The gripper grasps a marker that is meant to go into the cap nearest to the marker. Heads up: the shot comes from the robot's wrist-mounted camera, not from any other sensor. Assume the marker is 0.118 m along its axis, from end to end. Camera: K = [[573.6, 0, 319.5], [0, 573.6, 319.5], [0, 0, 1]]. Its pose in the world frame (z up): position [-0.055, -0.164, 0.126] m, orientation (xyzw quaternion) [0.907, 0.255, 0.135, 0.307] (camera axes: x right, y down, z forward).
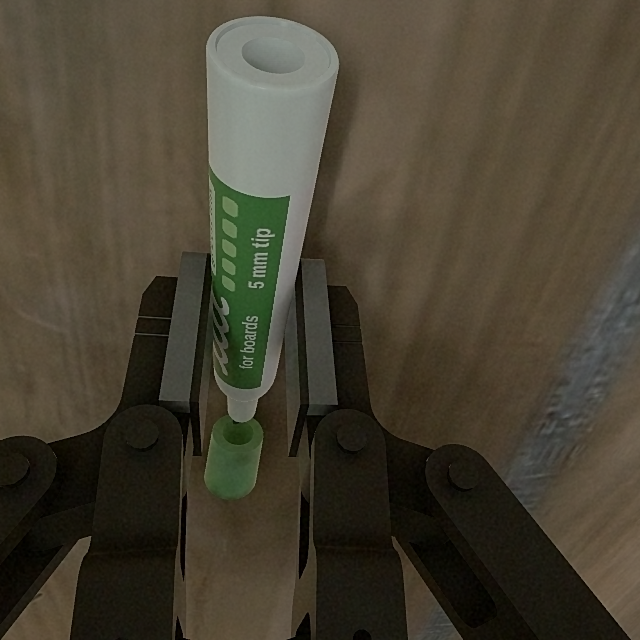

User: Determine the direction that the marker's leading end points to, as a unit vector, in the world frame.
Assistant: [0.42, -0.86, -0.28]
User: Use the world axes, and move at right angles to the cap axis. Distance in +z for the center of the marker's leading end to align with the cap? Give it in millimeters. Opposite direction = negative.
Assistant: 0.2
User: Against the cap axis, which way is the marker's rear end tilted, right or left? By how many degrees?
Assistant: Left, 2°
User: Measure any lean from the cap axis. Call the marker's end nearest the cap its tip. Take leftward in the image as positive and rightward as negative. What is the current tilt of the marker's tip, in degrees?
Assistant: -2°
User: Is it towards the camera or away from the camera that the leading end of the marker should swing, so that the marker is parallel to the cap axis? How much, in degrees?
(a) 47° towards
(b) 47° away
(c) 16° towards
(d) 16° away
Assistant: c
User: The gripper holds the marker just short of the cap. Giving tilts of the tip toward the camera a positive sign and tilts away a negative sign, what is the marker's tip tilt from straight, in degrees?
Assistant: -16°
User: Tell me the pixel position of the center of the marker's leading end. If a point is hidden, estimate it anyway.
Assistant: (238, 421)
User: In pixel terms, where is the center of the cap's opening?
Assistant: (238, 432)
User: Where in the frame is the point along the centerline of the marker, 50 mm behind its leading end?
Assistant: (245, 328)
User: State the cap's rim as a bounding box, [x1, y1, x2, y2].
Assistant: [222, 420, 253, 444]
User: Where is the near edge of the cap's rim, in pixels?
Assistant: (235, 444)
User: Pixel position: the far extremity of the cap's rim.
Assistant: (240, 420)
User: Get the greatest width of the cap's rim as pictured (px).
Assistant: 32 px
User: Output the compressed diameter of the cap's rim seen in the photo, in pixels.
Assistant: 24 px
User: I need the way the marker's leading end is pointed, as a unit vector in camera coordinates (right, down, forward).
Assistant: [-0.15, 0.57, 0.81]
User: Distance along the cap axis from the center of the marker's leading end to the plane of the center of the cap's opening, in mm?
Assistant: 4.7 mm
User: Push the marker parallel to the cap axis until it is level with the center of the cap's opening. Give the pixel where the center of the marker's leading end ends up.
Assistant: (236, 431)
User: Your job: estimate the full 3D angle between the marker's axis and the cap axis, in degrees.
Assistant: 17°
